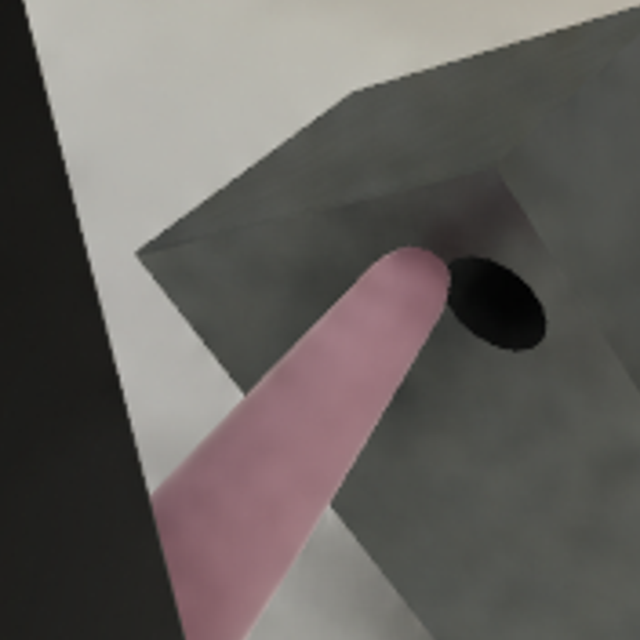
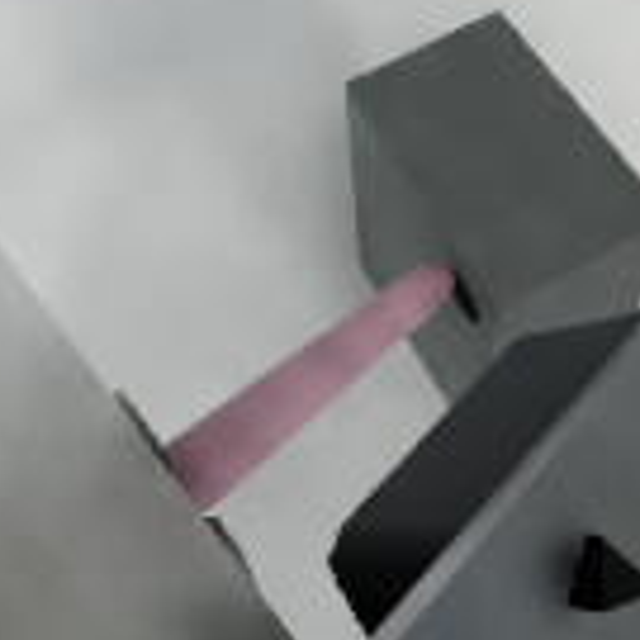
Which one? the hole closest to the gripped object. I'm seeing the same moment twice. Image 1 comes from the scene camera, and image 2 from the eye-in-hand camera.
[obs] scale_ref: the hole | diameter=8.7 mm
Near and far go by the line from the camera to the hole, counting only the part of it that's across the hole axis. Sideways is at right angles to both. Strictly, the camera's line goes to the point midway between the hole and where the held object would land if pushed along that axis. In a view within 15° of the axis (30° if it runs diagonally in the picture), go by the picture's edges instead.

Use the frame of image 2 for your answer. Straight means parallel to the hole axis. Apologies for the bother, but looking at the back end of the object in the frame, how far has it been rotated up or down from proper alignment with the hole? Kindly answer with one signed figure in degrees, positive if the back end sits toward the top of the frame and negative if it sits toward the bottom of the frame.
-11°

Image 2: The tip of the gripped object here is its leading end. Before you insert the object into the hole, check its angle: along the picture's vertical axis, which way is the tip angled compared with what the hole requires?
Up

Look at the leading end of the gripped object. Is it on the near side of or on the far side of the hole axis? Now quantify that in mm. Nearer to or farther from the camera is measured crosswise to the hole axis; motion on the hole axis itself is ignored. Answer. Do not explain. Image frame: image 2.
near side, 3.8 mm

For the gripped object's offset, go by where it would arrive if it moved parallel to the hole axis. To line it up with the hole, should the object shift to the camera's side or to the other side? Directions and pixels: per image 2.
the other side

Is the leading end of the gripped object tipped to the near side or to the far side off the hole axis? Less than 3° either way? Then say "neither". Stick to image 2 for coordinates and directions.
neither

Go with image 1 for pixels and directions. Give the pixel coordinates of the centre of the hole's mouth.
[493, 304]

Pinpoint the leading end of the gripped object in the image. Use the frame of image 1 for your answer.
[426, 263]

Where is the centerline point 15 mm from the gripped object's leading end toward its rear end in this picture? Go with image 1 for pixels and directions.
[315, 407]

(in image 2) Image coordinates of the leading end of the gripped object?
[447, 270]

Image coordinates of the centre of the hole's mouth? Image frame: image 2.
[462, 295]

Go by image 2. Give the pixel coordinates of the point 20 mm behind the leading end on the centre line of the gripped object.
[334, 360]

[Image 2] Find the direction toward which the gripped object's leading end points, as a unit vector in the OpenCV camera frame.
[0.79, -0.59, 0.16]

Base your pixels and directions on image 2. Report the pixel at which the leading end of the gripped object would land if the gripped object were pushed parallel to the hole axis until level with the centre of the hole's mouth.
[455, 266]

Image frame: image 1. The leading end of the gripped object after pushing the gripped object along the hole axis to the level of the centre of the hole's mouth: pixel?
[436, 254]

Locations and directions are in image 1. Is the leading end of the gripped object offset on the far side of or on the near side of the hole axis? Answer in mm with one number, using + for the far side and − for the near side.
0.1

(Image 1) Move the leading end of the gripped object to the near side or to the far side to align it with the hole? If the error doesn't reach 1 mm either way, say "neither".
neither
